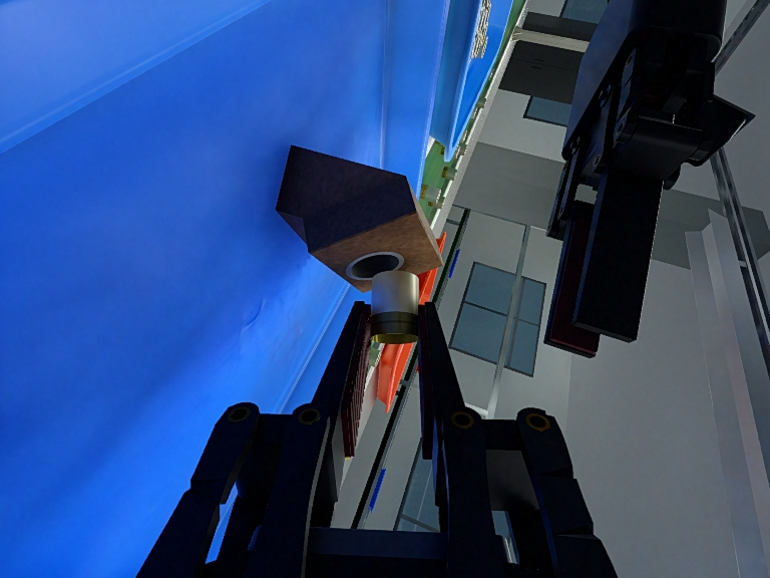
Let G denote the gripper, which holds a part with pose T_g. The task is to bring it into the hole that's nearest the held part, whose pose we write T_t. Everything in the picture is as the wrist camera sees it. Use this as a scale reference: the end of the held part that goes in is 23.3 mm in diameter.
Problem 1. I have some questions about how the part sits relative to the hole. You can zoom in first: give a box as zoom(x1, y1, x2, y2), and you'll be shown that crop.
zoom(300, 230, 450, 380)
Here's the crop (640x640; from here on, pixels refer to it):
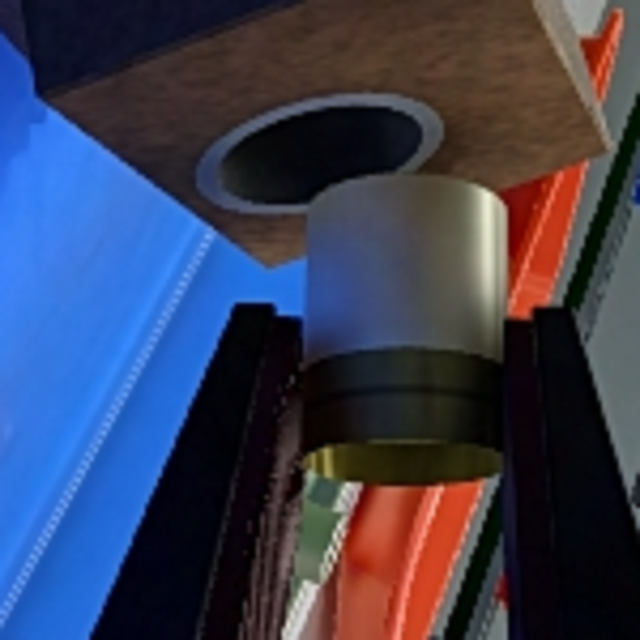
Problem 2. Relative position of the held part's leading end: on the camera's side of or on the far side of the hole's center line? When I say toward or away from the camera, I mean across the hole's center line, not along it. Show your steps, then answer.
Leading end at (406, 211), hole at (320, 157)
Gap along the axis ≈ 6.5 mm
Pushed straight in, it lands at (394, 161)
Its miss has a component of 21.6 px away from the camera
Scale that way ≈ 3.63 px/mm
Offset = 21.6 / 3.63 = 6.0 mm
Answer: far side
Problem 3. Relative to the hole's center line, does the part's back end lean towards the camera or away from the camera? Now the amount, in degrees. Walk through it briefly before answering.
If it were straight, the part would be seen about 67° from end-on
It's seen about 68° from end-on
Its back end leans 68 - 67 = 1° away from the camera, so its leading end points towards the camera
Answer: away, 1°
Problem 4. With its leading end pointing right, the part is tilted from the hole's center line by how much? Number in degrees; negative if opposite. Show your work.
Leading end at (406, 211)
30 mm back along its center line: (406, 464)
If it were straight, that would be at (469, 456)
The difference has a component of 62.4 px left
At about 9.12 px/mm, that's 62.4 / 9.12 = 6.8 mm
Its back end leans asin(6.8 / 30) = 13° that way, so its leading end points right
Answer: +13
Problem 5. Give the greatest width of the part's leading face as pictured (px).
200 px
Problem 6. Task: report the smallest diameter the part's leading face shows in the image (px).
76 px
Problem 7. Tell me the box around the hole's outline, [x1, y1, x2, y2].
[216, 104, 422, 205]
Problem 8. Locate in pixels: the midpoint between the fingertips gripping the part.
(402, 409)
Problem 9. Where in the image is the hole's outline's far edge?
(332, 198)
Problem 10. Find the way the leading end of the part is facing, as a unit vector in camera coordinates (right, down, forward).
[0.01, -0.94, 0.35]
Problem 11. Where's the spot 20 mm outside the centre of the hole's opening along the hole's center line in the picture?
(358, 318)
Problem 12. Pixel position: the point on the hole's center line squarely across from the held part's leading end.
(332, 208)
